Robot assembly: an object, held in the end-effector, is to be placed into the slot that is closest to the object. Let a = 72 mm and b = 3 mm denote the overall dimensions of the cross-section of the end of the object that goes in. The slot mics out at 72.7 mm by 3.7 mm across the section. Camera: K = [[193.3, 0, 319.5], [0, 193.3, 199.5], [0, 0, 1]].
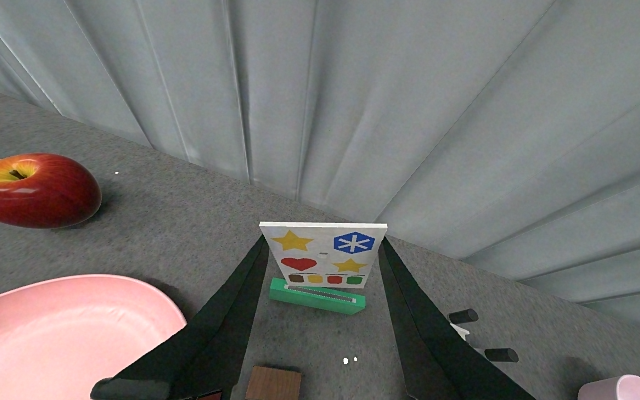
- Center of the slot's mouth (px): (320, 293)
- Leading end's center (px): (325, 285)
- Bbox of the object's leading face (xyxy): [288, 282, 363, 288]
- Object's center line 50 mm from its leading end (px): (324, 264)
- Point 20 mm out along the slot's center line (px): (325, 288)
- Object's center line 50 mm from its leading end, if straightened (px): (340, 267)
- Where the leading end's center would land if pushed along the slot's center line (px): (318, 294)

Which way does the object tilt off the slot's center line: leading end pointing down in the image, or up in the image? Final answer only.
Down

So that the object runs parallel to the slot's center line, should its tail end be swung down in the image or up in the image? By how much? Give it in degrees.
Down, 2°

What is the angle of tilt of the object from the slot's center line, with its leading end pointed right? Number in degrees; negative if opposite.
+15

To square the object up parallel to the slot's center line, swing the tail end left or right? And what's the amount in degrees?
Right, 15°

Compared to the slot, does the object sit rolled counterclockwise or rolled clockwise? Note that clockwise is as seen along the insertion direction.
Counterclockwise

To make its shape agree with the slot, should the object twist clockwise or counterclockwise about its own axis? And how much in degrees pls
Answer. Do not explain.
Clockwise, 5°
